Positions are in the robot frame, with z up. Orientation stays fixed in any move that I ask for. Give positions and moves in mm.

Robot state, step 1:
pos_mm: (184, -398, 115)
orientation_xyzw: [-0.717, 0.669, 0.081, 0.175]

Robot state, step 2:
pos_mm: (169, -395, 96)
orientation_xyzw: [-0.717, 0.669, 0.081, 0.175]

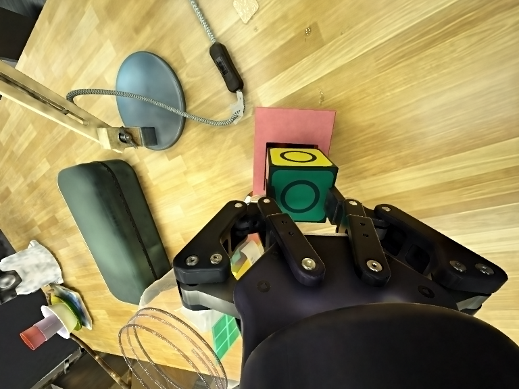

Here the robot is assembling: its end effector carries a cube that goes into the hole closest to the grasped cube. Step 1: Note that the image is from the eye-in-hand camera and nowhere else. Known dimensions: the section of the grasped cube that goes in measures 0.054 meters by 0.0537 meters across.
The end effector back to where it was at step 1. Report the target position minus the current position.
(15, -3, 19)
